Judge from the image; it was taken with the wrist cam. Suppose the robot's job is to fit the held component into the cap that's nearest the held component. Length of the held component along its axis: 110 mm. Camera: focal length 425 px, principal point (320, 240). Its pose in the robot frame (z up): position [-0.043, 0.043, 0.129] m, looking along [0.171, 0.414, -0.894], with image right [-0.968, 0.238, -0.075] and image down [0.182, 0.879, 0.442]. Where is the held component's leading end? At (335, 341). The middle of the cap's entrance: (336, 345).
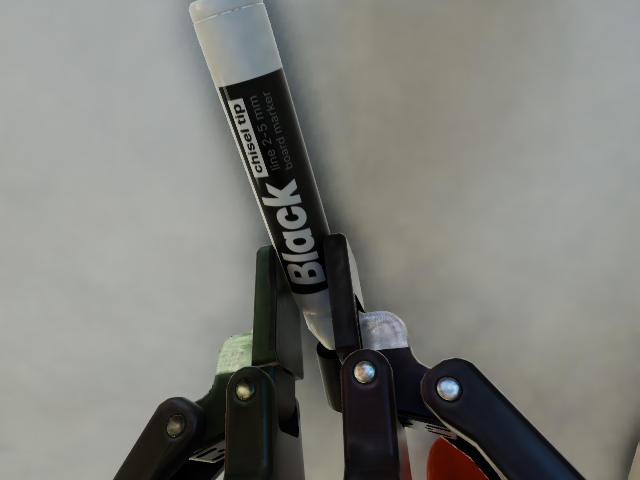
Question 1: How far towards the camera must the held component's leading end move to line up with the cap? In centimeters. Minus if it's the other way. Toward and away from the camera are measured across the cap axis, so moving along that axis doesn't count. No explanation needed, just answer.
-0.02

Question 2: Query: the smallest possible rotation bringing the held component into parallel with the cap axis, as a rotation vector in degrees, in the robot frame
[3, 0, -1]

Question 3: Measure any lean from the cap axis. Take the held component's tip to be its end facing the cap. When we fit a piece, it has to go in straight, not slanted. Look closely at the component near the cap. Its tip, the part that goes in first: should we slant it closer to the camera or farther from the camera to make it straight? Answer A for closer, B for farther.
A

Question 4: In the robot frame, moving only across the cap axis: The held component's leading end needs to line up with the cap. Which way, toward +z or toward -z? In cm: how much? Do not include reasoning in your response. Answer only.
0.02 cm -z

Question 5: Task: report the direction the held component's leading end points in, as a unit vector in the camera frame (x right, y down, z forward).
[0.26, 0.85, 0.45]

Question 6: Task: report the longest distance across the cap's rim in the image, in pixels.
41

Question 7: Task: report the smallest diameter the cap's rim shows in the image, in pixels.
26

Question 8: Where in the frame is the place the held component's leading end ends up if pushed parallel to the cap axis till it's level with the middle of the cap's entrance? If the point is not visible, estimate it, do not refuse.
(336, 345)

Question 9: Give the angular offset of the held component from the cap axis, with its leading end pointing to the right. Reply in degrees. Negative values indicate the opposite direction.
+2

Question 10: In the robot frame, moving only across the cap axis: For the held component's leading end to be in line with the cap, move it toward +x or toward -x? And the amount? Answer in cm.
0.03 cm -x

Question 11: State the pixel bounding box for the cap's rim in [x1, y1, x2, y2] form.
[316, 331, 357, 359]

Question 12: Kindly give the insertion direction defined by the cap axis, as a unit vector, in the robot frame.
[0.00, 1.00, 0.00]

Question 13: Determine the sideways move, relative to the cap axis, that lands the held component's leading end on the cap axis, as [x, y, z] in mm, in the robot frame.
[-0.3, 0.0, -0.2]

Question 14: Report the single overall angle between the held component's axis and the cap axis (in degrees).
3
